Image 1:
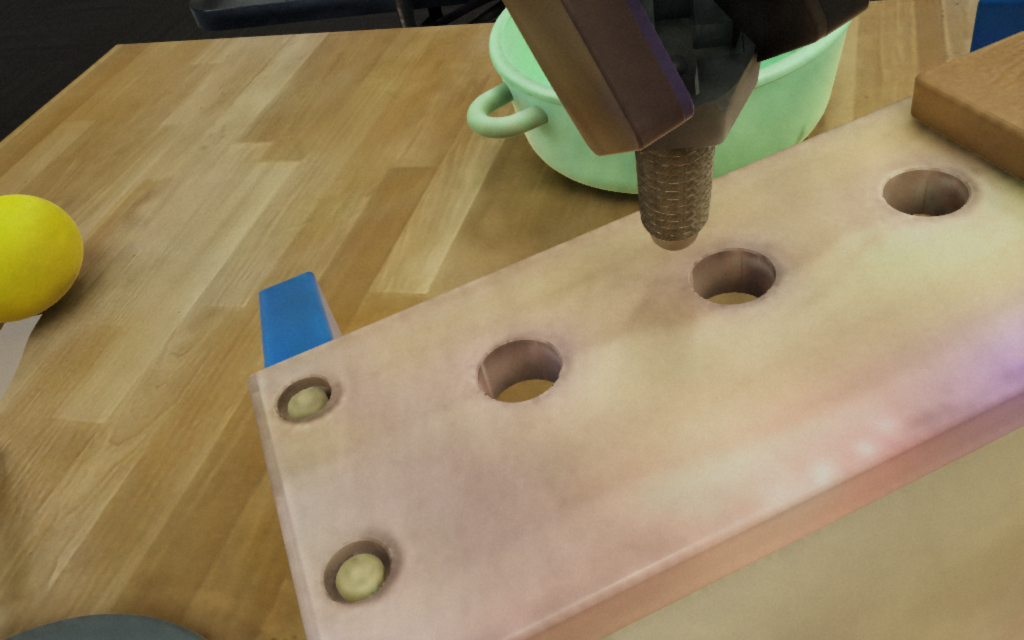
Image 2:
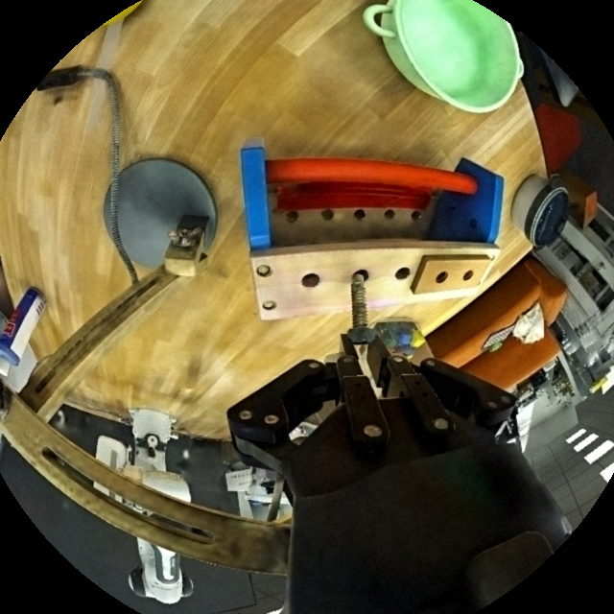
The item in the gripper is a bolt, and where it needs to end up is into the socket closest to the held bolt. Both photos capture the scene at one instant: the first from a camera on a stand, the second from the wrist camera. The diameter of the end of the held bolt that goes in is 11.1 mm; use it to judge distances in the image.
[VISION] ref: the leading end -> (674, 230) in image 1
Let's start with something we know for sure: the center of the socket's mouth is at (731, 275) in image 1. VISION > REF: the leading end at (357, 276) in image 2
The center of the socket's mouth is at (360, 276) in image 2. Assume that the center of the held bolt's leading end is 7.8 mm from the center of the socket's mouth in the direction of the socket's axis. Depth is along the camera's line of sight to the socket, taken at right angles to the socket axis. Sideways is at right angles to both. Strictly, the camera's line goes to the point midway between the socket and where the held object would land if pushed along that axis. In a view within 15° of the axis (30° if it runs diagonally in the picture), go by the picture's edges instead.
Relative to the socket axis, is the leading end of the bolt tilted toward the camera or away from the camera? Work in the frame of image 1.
away
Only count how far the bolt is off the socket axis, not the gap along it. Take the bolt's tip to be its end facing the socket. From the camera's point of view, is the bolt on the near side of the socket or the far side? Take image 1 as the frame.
The far side.
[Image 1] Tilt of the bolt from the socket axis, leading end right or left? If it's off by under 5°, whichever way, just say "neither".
neither
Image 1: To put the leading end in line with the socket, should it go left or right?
right
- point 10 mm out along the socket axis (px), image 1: (730, 230)
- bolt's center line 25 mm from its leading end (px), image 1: (674, 156)
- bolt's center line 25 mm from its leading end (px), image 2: (359, 307)
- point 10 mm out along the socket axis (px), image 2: (364, 284)
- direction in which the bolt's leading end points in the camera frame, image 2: [0.02, -0.95, 0.30]
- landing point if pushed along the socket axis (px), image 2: (354, 269)
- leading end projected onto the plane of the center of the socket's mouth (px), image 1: (677, 264)
